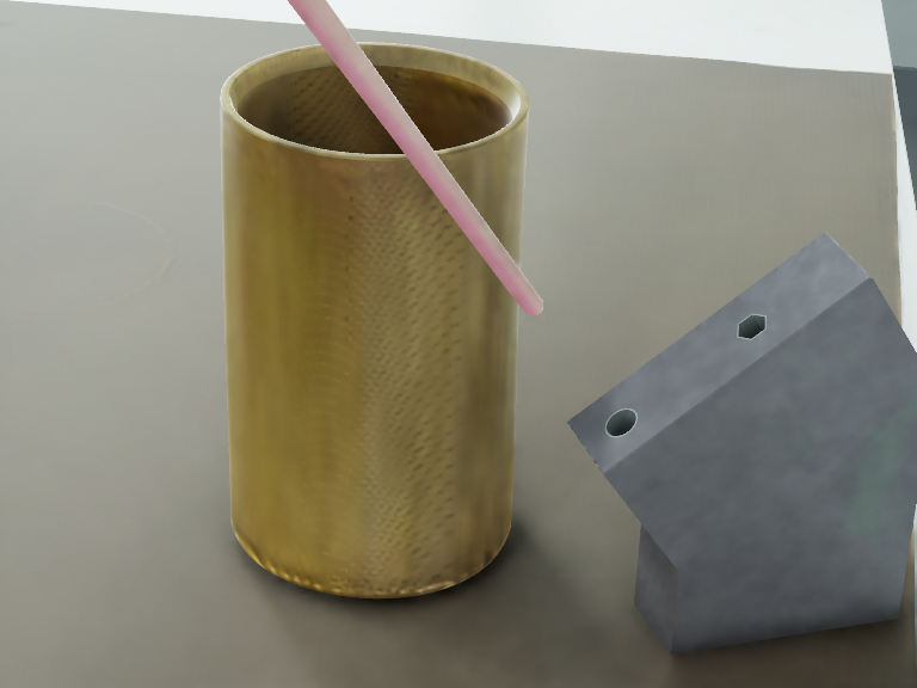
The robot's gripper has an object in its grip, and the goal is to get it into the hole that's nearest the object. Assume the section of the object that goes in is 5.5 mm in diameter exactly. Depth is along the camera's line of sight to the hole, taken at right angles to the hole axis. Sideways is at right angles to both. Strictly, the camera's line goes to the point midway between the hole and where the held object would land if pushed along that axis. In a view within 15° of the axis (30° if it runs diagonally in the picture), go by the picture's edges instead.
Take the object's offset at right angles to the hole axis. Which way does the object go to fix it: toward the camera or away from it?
Toward the camera, 3.3 mm.

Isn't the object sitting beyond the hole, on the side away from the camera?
Yes
